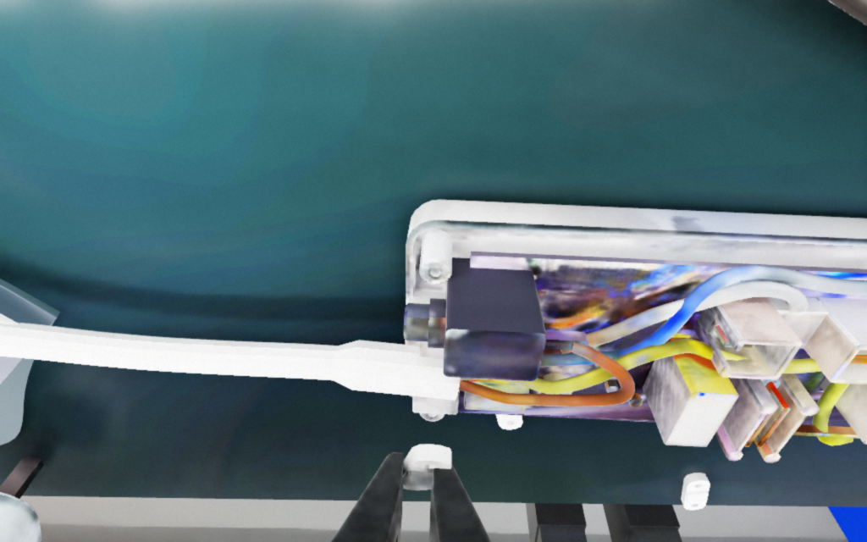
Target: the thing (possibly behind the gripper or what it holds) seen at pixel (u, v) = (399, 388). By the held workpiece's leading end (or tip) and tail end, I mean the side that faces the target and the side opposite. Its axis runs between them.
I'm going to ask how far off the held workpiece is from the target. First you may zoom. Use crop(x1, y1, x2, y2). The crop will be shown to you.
crop(270, 242, 570, 542)
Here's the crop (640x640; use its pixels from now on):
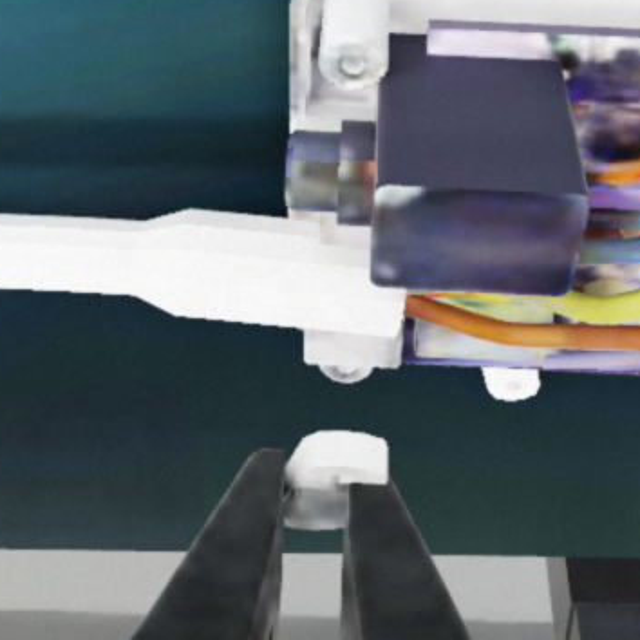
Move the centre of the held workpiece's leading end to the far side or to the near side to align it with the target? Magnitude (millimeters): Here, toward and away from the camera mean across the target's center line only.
0.5 mm to the near side
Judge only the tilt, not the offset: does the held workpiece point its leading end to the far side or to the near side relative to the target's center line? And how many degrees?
14 degrees to the near side
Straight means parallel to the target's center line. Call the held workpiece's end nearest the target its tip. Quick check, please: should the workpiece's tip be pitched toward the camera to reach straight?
No
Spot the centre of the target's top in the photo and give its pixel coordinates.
[276, 312]
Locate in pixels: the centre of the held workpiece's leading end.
[327, 467]
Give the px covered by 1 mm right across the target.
9.2
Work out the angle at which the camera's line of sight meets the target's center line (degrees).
51
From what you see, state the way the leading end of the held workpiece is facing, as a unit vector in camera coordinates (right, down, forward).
[0.03, -0.78, 0.62]
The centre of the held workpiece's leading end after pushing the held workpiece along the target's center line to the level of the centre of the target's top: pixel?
[335, 320]
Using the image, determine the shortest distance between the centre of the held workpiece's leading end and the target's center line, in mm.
6.6
